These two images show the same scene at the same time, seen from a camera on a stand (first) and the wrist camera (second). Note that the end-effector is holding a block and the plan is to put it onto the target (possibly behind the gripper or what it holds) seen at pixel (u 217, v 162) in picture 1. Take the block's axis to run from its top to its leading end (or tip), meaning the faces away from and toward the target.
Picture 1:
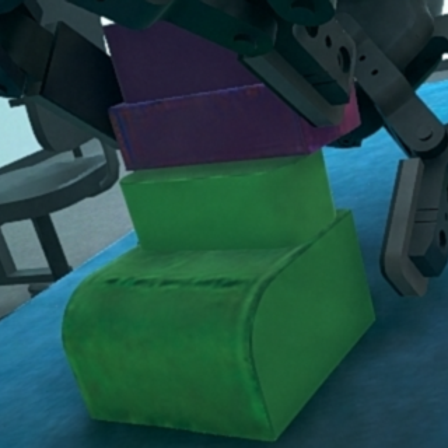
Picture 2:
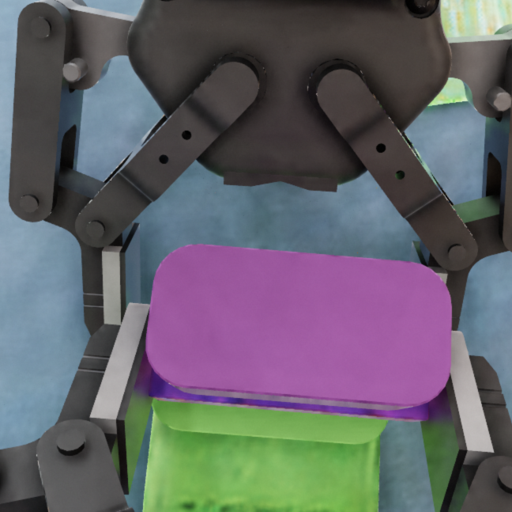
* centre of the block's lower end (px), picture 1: (242, 149)
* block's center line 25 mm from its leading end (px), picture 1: (219, 63)
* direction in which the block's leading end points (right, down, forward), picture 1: [0.21, 0.90, 0.38]
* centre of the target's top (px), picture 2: (273, 378)
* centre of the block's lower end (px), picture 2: (289, 347)
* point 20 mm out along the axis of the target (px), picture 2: (275, 372)
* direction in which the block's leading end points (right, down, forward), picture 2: [-0.02, 0.27, 0.96]
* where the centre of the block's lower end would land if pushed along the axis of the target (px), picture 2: (289, 347)
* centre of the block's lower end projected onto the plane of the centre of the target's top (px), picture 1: (243, 152)
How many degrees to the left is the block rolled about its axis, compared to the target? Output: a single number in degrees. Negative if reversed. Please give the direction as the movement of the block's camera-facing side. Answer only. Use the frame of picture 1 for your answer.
0
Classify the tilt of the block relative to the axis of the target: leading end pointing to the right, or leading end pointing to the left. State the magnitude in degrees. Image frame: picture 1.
0°
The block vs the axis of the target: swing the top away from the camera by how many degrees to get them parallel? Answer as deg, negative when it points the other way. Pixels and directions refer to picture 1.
0
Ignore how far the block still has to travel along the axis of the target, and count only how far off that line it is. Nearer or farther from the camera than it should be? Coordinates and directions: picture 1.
farther
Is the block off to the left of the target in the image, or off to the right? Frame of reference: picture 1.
It's off to the right.
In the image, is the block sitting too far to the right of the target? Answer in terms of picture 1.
Yes
